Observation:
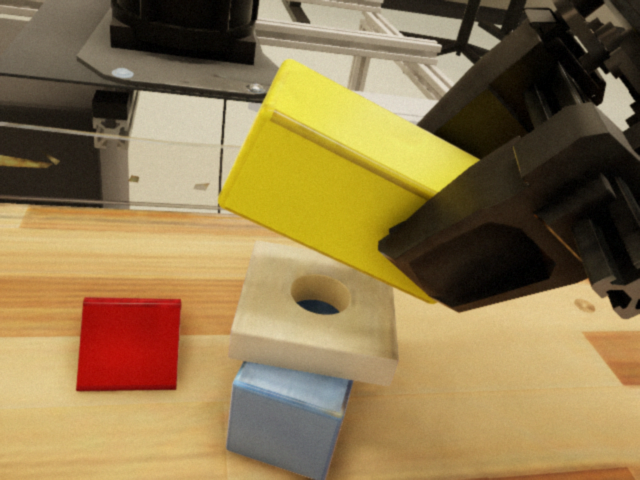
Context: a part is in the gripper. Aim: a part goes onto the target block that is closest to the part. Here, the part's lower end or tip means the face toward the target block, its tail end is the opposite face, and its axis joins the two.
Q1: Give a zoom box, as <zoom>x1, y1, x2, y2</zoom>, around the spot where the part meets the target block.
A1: <zoom>90, 90, 470, 470</zoom>
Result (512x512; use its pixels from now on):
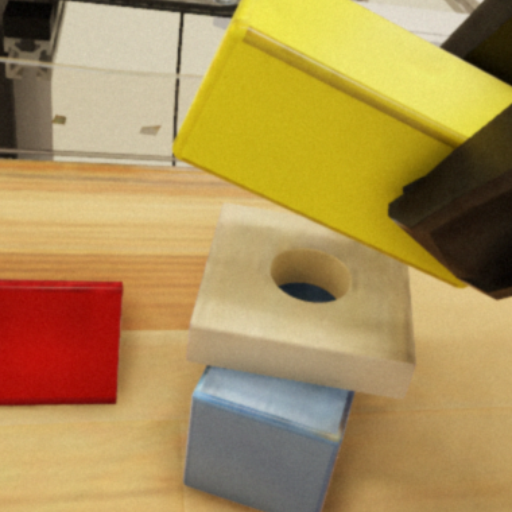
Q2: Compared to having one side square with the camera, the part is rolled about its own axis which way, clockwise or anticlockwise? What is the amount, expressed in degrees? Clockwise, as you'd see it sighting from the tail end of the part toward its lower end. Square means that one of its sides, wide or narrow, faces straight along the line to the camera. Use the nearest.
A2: Anticlockwise, 15.6°
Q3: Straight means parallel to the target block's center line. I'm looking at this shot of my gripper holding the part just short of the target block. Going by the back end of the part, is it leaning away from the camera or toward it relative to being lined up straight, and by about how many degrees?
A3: Toward the camera, 6.4°
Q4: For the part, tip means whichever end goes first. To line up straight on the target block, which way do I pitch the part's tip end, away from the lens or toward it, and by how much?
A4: Toward the lens, 6.4°
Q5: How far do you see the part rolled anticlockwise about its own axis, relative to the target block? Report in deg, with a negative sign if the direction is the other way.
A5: -1.4
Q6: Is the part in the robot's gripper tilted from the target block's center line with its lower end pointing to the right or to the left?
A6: Left
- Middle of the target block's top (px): [309, 273]
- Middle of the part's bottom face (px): [330, 181]
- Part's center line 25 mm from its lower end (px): [397, 85]
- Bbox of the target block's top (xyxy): [185, 200, 418, 364]
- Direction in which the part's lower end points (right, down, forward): [-0.45, 0.65, 0.62]
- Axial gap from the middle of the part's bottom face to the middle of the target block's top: 23.7 mm
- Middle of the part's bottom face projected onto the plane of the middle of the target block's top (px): [309, 274]
